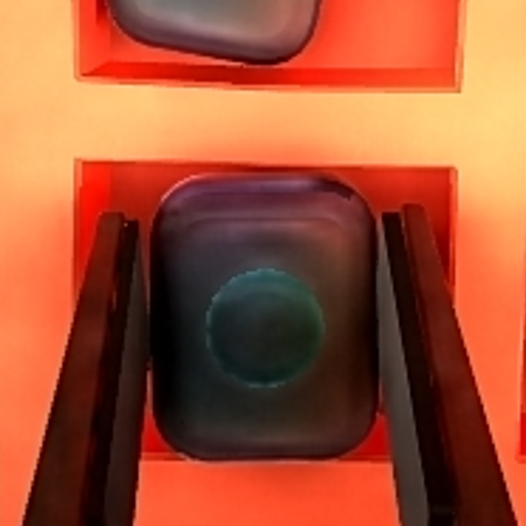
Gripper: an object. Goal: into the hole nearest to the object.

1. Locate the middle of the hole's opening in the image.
(265, 312)
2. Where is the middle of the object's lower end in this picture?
(264, 305)
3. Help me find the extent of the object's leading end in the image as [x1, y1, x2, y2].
[154, 169, 373, 440]
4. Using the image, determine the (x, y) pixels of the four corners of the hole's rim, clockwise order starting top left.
(79, 159), (458, 167), (445, 460), (75, 456)
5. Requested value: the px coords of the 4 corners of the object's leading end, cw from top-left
(154, 172), (371, 169), (373, 436), (157, 440)
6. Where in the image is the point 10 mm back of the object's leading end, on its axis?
(264, 323)
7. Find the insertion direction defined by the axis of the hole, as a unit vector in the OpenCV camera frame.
[-0.03, -0.08, 1.00]
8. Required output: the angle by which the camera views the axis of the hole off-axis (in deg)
22 degrees
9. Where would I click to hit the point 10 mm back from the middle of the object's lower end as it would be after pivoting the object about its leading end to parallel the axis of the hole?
(265, 327)
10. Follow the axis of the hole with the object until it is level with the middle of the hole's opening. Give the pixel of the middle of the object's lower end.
(264, 300)
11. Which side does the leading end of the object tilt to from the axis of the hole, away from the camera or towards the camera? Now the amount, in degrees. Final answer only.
Away, 4 degrees
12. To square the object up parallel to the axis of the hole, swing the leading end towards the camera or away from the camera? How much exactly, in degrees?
Towards, 4 degrees
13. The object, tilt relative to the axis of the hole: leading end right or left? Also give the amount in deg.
Right, 1 degree
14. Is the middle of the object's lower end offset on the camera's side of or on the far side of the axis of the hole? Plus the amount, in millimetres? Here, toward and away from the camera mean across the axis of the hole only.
Camera's side, 2.4 mm
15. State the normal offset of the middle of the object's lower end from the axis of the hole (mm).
2.4 mm
